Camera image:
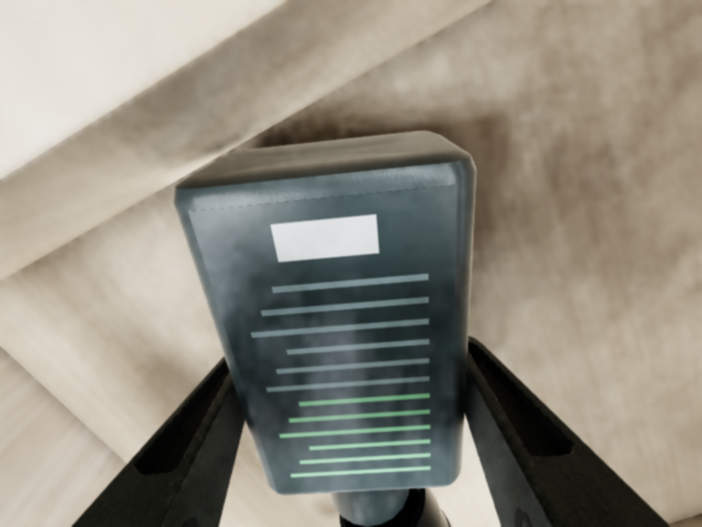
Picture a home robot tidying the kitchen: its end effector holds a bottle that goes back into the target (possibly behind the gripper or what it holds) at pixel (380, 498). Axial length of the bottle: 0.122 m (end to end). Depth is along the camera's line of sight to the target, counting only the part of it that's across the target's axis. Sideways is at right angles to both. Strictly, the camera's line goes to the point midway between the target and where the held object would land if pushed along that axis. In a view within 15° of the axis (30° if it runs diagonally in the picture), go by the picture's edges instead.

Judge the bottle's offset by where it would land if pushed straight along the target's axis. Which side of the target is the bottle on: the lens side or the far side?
the far side
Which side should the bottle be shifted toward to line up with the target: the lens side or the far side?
the lens side
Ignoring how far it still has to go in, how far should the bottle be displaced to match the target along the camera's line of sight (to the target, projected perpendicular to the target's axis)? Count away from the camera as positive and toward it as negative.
-1.8 mm
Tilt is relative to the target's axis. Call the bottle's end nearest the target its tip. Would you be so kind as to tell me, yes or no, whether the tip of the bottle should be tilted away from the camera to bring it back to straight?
No
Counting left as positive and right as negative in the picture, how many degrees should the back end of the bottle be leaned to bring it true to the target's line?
17°
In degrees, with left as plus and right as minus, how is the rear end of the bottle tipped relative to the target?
-17°
